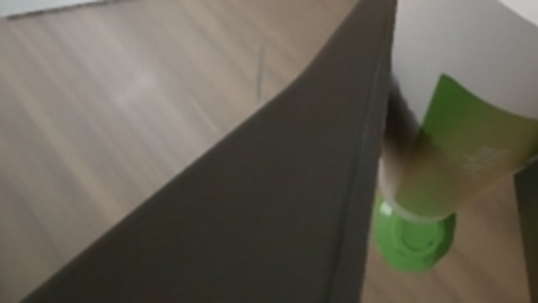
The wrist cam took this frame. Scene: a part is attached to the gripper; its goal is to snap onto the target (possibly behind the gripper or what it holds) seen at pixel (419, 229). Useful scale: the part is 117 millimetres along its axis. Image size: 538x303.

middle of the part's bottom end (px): x=427, y=168
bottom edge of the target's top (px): x=417, y=262
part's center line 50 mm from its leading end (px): x=469, y=98
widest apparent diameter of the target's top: 65 px
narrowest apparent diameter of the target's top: 54 px
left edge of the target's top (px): x=391, y=229
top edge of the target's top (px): x=421, y=197
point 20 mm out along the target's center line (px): x=428, y=246
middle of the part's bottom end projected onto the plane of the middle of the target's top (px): x=421, y=165
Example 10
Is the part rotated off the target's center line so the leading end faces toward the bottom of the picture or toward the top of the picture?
down
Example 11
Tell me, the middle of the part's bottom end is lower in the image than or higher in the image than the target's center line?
higher
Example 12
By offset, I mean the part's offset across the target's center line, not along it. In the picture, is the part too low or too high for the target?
It's too high in the picture.
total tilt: 10 deg
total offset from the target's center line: 11 mm
